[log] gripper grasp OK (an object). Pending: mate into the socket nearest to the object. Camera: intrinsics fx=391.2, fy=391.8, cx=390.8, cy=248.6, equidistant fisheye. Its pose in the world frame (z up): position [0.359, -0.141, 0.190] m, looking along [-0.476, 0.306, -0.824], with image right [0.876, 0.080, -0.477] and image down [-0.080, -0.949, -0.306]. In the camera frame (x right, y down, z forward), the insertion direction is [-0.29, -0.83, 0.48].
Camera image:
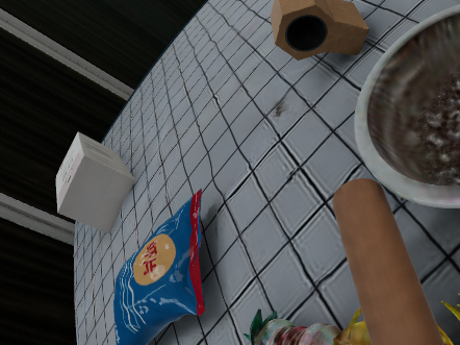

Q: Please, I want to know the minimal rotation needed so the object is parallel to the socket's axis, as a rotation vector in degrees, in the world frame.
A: [6, 3, -3]

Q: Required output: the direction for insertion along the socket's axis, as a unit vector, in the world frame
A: [-0.42, 0.91, 0.00]

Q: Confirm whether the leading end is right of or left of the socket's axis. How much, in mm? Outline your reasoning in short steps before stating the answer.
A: Leading end at [357, 197], socket at [306, 33]
Gap along the axis ≈ 177.9 mm
Pushed straight in, it lands at [305, 34]
Its miss has a component of 0.5 px left
Scale that way ≈ 1.24 px/mm
Offset = 0.5 / 1.24 = 0.4 mm
Answer: Left, 0.4 mm

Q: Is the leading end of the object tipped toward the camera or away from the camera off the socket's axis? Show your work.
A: Leading end at [357, 197]
50 mm back along its center line: [385, 279]
If it were straight, that would be at [386, 285]
The difference has a component of 5.7 px toward the camera
At about 0.96 px/mm, that's 5.7 / 0.96 = 5.9 mm
Its rear end leans asin(5.9 / 50) = 7° that way, so its leading end points away from the camera
Answer: Away

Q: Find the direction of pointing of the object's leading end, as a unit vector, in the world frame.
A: [-0.46, 0.88, -0.11]

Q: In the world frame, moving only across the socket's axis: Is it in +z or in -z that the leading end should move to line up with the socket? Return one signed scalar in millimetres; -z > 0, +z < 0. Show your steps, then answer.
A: Move right ≈ 0.4 mm, along [0.84, 0.38, -0.39]
Move away from the camera ≈ -0.2 mm, along [-0.35, -0.16, -0.92]
z: 0.4 × -0.39 + -0.2 × -0.92 = 0.0 mm
Answer: 0.0

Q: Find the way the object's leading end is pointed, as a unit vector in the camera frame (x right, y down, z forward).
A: [-0.28, -0.77, 0.58]

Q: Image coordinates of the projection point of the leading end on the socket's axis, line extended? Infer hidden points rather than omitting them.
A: [358, 197]
